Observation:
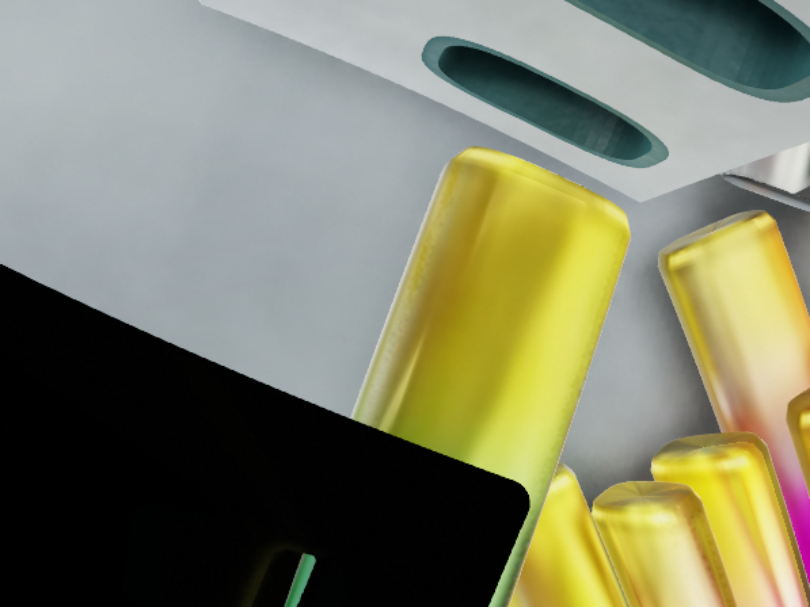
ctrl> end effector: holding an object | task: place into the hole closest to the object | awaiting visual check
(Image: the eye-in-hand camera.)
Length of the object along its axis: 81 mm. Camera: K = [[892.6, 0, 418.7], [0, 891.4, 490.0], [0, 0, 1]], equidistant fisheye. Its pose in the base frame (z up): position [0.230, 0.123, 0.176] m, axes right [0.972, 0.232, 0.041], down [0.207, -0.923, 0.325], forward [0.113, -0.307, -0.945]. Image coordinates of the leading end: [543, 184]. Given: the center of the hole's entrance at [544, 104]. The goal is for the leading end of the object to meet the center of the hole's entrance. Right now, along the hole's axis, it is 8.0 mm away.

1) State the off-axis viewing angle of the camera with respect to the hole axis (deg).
68.8°
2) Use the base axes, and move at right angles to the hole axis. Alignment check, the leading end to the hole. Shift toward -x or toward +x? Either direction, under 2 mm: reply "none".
-x
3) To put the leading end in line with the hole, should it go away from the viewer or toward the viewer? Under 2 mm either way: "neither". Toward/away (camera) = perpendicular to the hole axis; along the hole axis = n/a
neither
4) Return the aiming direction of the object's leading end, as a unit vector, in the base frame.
[0.13, 0.93, -0.33]
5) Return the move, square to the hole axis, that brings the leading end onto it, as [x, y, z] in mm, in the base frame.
[-3.4, 0.8, 0.9]
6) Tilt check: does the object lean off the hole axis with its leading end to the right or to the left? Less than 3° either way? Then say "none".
Left
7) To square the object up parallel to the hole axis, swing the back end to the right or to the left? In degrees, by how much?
Left, 3.8°
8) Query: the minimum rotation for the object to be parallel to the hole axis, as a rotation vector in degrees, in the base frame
[7, -2, -3]
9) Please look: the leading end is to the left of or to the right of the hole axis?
Right
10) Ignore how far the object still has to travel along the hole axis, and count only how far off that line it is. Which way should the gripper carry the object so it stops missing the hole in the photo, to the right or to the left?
It should carry it to the left.
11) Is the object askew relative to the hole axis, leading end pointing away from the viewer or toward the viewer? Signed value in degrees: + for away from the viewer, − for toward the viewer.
7.2
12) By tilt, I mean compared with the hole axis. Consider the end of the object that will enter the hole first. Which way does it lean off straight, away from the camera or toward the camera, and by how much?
Away from the camera, 7.2°
